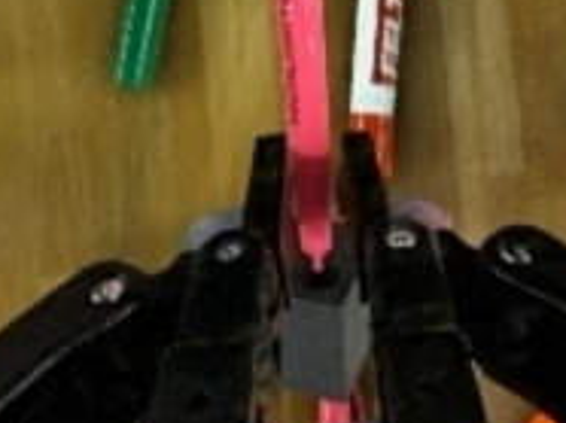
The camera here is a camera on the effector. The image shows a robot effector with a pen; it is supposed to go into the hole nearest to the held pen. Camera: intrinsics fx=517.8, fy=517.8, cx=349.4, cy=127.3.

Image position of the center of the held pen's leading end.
(318, 270)
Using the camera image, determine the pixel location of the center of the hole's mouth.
(317, 275)
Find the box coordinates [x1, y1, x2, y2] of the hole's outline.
[295, 262, 340, 290]
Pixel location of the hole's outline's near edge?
(318, 290)
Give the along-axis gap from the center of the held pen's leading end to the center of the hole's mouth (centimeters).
0.17
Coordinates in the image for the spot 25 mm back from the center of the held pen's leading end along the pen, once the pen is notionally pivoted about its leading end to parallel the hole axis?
(313, 190)
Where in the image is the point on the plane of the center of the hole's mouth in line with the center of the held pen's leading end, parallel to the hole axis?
(318, 275)
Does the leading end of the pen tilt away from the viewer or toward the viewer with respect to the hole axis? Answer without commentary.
away
